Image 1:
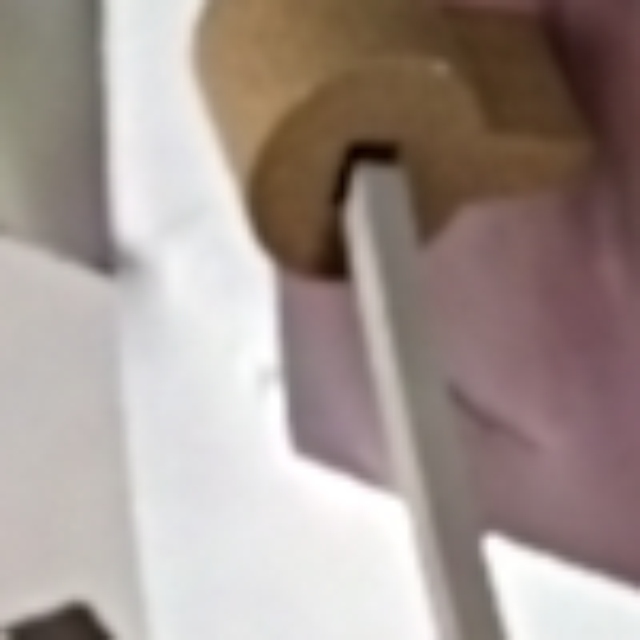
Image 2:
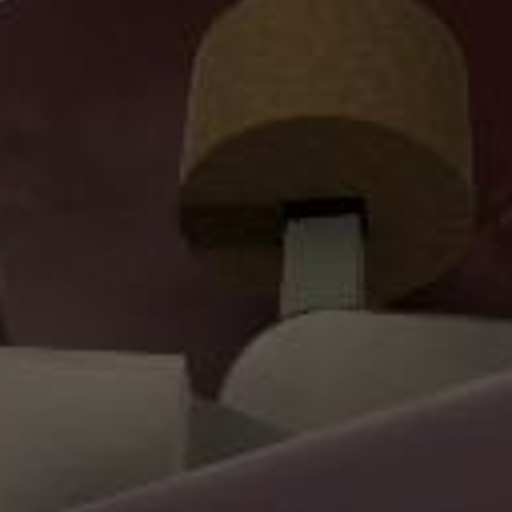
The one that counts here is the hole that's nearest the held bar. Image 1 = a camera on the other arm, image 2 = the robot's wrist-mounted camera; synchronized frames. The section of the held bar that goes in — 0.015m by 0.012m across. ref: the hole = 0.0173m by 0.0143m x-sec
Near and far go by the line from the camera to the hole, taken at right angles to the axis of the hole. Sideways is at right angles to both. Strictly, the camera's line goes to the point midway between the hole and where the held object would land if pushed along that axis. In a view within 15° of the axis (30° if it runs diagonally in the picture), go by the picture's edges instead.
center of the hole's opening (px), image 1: (366, 173)
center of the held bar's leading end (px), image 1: (374, 191)
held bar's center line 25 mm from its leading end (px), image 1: (390, 277)
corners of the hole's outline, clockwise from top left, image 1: (348, 142), (402, 141), (384, 203), (331, 205)
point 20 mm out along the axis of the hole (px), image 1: (397, 244)
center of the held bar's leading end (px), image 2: (326, 239)
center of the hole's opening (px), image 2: (325, 220)
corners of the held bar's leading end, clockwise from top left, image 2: (286, 219), (358, 212), (365, 258), (295, 265)
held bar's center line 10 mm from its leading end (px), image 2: (324, 268)
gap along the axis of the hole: 5.3 mm
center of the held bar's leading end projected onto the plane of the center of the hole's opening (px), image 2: (326, 220)
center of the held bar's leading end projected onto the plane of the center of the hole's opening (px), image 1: (366, 172)

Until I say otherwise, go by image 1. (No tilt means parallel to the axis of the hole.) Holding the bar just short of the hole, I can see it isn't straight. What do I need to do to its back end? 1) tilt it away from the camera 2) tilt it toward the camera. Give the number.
1

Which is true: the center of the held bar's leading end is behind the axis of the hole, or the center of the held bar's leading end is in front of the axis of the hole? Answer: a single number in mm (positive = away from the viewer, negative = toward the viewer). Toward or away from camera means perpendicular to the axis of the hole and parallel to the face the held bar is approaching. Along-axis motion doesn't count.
-0.3

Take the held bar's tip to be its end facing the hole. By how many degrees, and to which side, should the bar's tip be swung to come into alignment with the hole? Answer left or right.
11 degrees, left

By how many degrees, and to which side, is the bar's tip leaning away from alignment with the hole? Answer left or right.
11 degrees, right
